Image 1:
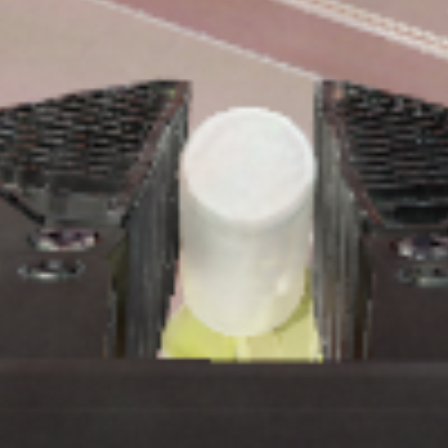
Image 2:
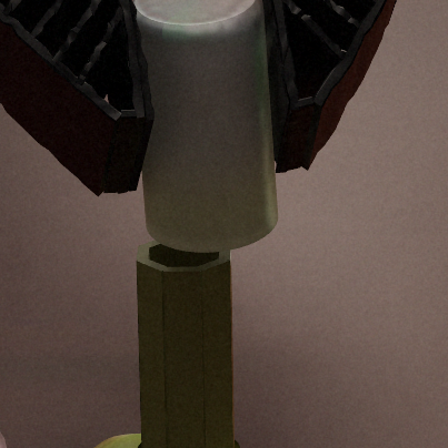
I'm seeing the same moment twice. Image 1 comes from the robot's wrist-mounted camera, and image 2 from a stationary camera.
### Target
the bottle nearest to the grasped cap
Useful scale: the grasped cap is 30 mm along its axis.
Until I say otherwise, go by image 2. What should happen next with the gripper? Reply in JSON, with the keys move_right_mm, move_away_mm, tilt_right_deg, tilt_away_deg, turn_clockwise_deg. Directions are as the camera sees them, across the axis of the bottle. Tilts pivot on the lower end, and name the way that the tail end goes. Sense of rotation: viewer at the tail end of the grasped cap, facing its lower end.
{"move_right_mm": -3.5, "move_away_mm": -0.3, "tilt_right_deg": 3, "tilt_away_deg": 7, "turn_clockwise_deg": 0}
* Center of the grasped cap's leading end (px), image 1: (244, 277)
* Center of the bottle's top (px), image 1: (271, 289)
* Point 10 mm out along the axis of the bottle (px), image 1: (268, 263)
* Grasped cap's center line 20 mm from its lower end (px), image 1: (246, 204)
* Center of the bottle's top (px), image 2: (184, 253)
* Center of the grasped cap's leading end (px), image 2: (211, 220)
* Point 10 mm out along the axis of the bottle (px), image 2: (182, 177)
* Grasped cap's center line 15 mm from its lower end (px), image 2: (203, 111)
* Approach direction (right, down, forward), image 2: [0.03, 0.91, 0.41]
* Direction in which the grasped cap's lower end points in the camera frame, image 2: [0.08, 0.86, 0.51]
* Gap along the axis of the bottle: 4.2 mm
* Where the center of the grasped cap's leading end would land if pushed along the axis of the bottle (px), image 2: (212, 251)
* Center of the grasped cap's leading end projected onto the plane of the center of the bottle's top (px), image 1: (245, 287)
